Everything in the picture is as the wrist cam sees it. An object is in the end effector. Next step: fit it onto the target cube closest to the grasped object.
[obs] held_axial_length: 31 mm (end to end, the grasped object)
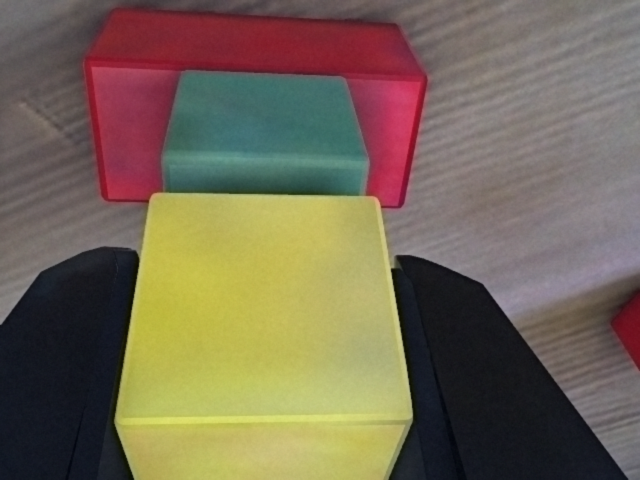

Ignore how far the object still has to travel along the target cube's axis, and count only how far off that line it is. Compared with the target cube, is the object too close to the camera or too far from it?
Too close

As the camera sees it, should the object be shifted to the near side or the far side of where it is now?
the far side

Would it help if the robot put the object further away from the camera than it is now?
Yes

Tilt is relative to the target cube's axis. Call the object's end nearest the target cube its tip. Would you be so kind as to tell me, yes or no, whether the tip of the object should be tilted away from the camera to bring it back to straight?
Yes

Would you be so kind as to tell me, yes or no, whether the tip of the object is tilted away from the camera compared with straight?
No
